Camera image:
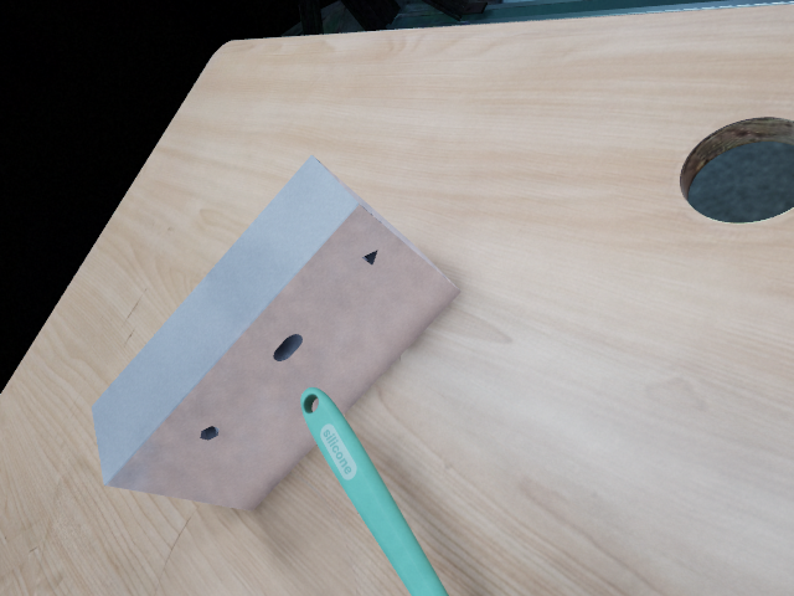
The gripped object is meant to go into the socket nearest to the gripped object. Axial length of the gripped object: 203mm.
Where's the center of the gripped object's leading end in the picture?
(306, 390)
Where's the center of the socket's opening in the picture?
(288, 347)
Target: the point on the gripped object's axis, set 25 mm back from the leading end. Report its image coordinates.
(334, 437)
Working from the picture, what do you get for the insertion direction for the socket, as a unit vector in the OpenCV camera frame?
[-0.48, -0.56, 0.68]
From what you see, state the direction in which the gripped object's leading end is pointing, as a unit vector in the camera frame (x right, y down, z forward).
[-0.52, -0.61, 0.60]
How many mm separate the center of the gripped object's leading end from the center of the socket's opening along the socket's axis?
28.5 mm
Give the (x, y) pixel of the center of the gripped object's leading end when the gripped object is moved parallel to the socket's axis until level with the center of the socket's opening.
(282, 347)
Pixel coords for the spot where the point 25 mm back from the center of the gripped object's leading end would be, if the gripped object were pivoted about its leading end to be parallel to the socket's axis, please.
(331, 435)
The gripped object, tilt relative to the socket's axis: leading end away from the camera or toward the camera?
Toward
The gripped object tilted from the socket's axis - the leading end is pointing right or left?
Left
